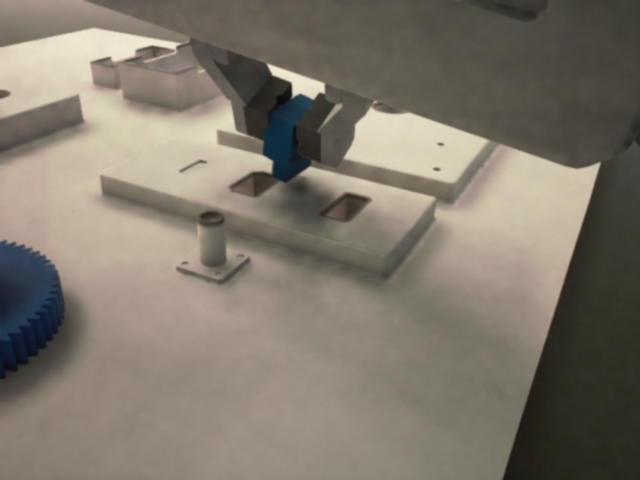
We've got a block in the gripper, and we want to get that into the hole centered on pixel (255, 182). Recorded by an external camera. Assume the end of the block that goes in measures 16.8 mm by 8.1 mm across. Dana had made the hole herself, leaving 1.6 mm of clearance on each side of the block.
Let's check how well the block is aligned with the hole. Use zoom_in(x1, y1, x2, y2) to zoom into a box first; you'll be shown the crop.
zoom_in(190, 50, 370, 230)
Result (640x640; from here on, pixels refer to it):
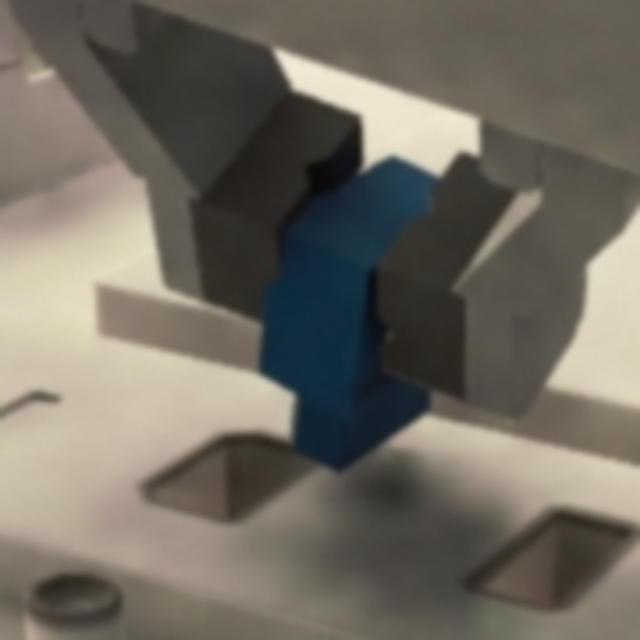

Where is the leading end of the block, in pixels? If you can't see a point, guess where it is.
(355, 427)

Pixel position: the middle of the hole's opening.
(233, 471)

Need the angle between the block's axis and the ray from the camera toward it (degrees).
57°

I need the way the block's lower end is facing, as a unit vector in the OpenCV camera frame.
[-0.13, 0.77, 0.63]

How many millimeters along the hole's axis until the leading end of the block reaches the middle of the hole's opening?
3.6 mm

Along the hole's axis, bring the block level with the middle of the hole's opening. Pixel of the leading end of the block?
(354, 458)

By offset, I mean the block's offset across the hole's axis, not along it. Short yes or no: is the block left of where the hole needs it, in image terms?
No

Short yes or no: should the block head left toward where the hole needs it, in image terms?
Yes

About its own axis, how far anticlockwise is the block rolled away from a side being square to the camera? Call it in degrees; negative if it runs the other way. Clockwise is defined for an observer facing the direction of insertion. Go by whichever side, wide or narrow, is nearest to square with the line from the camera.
-32

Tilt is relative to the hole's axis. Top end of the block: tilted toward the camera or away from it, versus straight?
Toward

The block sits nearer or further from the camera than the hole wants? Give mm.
Further, 4.1 mm.

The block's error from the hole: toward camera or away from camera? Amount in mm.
Away from camera, 4.1 mm.

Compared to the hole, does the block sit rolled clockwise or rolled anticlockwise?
clockwise

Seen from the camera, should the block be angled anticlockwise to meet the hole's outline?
Yes

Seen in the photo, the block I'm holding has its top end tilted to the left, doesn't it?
No
